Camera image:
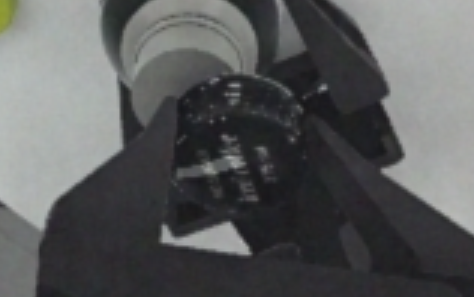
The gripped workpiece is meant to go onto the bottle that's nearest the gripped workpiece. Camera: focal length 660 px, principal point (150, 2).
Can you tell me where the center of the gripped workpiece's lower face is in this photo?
(235, 120)

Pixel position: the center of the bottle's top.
(187, 98)

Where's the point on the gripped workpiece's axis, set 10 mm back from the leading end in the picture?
(236, 145)

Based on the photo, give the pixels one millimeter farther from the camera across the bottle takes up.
2.9

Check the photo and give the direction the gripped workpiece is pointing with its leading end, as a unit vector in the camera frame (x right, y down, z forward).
[0.07, -0.56, 0.83]

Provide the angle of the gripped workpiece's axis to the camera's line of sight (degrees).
44

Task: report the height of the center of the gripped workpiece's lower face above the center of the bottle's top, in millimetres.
4

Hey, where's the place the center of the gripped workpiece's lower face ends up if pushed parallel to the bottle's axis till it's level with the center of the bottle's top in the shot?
(234, 111)

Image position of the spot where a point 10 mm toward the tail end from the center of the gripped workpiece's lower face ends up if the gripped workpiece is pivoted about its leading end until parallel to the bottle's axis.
(236, 140)

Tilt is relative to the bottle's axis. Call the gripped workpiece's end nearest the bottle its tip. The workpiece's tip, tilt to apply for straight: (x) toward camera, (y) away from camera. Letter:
y

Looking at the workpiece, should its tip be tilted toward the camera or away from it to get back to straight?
away

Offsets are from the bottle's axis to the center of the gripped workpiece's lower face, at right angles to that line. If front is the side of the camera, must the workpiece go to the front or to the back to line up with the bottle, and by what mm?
To the front, 5 mm.
